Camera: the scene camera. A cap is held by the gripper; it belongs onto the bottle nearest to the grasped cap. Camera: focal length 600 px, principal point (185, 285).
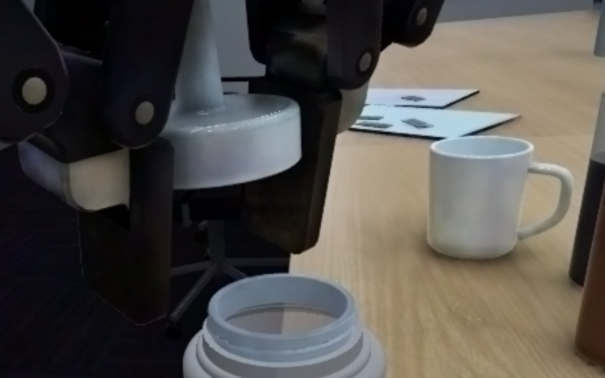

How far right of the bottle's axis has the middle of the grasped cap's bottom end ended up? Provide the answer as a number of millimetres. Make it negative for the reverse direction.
-15.0
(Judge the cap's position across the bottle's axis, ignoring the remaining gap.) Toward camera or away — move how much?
1.7 mm away from the camera.
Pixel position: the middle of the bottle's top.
(280, 301)
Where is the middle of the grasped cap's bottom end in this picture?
(204, 162)
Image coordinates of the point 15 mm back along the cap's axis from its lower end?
(198, 87)
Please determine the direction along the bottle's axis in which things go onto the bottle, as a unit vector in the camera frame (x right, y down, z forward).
[0.09, 0.91, 0.41]
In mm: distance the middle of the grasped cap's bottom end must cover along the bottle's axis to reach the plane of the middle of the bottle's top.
34.4 mm
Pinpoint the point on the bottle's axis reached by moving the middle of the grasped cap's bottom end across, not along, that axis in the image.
(276, 154)
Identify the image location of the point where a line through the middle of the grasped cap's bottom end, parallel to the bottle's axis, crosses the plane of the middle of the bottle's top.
(216, 308)
